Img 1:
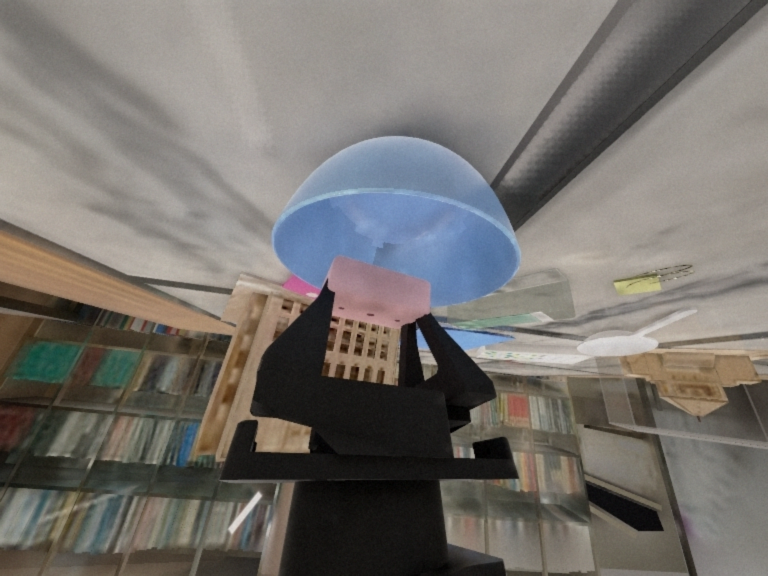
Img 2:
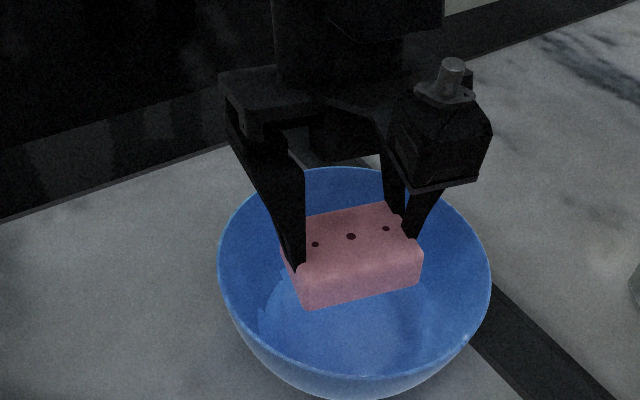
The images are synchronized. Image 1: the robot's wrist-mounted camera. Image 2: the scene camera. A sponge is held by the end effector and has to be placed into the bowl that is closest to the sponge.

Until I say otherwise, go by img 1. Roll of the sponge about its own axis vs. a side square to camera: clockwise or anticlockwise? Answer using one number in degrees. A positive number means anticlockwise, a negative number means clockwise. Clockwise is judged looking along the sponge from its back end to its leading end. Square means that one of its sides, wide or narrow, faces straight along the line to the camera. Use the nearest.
-17
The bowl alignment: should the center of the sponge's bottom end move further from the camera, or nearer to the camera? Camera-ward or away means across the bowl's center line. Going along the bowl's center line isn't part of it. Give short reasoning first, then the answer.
Img 1: leading end at [374, 280], bowl at [391, 274]
Img 2: leading end at [347, 269], bowl at [354, 256]
Let g be the gap along the axis, d the offset away from img 1's camera, and s the offset to the right in img 1
s ≈ -10.6 mm
In img 1 it looks 5.5 mm out along the axis: 0.91 g + 0.42 d + 0.02 s = 5.5
In img 2 it looks -7.2 mm out along the axis: 0.66 g - 0.51 d + 0.56 s = -7.2
Solving: g = 3.2 mm, d = 6.6 mm
=> Nearer
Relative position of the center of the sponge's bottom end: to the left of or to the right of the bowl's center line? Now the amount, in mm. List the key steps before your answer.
Leading end at [374, 280], bowl at [391, 274]
Gap along the axis ≈ 3.2 mm
Pushed straight in, it lands at [375, 276]
Its miss has a component of 15.8 px to the left
Scale that way ≈ 1.49 px/mm
Offset = 15.8 / 1.49 = 10.6 mm
=> Left, 10.6 mm
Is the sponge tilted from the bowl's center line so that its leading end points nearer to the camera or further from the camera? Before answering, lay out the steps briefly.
If it were straight, the sponge would be seen about 67° from end-on
It's seen about 64° from end-on
Its back end leans 67 - 64 = 3° nearer to the camera, so its leading end points further from the camera
=> Further
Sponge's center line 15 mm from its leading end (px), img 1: [372, 301]
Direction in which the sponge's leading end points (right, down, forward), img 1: [0.10, -0.90, 0.42]
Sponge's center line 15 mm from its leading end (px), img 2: [349, 249]
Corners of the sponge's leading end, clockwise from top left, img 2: [280, 253], [385, 230], [418, 286], [305, 314]
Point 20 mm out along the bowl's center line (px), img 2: [358, 231]
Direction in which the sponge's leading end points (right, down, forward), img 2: [-0.04, 0.75, 0.66]
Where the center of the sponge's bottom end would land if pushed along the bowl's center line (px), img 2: [347, 273]
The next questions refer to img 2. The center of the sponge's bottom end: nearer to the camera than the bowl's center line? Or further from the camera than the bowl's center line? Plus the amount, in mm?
Nearer, 12.3 mm
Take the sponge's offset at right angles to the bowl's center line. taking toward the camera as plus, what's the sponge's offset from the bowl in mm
+12.3 mm
